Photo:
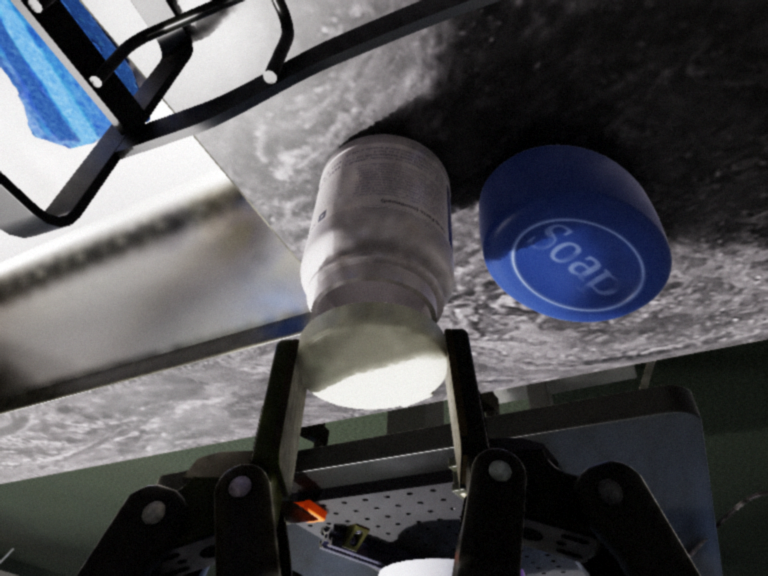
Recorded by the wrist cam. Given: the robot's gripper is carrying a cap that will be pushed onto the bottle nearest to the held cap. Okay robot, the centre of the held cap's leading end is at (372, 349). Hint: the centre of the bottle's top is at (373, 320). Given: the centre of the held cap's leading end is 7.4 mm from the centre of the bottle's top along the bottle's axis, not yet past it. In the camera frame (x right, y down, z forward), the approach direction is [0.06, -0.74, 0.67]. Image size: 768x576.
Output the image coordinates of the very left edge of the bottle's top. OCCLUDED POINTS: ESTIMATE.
(310, 314)
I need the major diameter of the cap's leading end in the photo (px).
149
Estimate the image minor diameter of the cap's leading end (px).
88
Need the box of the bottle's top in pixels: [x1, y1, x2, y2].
[310, 277, 436, 356]
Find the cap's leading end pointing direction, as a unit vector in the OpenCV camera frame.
[-0.02, -0.74, 0.68]
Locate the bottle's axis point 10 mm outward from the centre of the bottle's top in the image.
(371, 347)
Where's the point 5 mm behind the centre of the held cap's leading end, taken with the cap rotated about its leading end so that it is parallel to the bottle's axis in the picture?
(370, 364)
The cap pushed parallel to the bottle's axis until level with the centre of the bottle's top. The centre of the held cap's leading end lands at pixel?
(374, 329)
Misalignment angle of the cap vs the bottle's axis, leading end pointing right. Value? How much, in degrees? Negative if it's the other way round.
-5
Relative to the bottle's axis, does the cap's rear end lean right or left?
Right
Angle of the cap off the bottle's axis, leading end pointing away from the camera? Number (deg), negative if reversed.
1
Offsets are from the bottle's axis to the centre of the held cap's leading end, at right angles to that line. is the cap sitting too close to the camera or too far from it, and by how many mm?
too far from the camera, 5 mm
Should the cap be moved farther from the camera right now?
No
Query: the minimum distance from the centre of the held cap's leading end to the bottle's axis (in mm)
5
